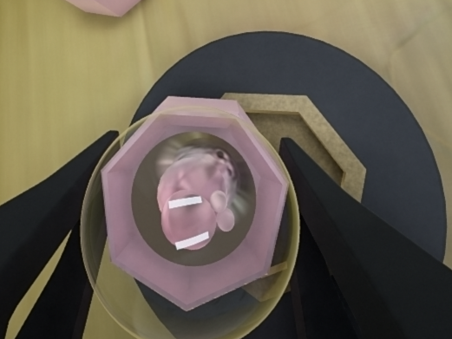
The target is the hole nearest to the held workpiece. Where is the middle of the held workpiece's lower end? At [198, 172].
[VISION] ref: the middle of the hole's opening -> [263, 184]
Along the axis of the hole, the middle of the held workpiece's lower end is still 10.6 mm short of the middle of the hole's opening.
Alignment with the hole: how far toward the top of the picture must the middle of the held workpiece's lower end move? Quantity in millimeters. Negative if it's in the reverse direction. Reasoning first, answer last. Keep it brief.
Leading end at [198, 172], hole at [263, 184]
Gap along the axis ≈ 10.6 mm
Pushed straight in, it lands at [206, 171]
Its miss has a component of 12.3 px toward the top of the picture
Scale that way ≈ 3.26 px/mm
Offset = 12.3 / 3.26 = 3.8 mm
Answer: -3.8
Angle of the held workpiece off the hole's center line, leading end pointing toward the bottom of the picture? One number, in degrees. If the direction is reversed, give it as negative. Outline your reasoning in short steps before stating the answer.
Leading end at [198, 172]
50 mm back along its center line: [191, 219]
If it were straight, that would be at [130, 183]
The difference has a component of 35.5 px toward the bottom of the picture
At about 5.77 px/mm, that's 35.5 / 5.77 = 6.2 mm
Its back end leans asin(6.2 / 50) = 7° that way, so its leading end points toward the top of the picture
Answer: -7
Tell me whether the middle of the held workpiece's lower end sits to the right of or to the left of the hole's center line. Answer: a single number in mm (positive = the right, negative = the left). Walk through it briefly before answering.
Leading end at [198, 172], hole at [263, 184]
Gap along the axis ≈ 10.6 mm
Pushed straight in, it lands at [206, 171]
Its miss has a component of 56.3 px to the left
Scale that way ≈ 2.98 px/mm
Offset = 56.3 / 2.98 = 18.9 mm
Answer: -18.9
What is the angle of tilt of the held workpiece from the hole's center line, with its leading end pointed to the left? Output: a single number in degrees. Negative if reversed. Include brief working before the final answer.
Leading end at [198, 172]
50 mm back along its center line: [191, 219]
If it were straight, that would be at [130, 183]
The difference has a component of 58.3 px to the right
At about 4.94 px/mm, that's 58.3 / 4.94 = 11.8 mm
Its back end leans asin(11.8 / 50) = 14° that way, so its leading end points to the left
Answer: 14
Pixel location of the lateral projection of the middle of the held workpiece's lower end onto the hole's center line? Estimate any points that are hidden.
[259, 187]
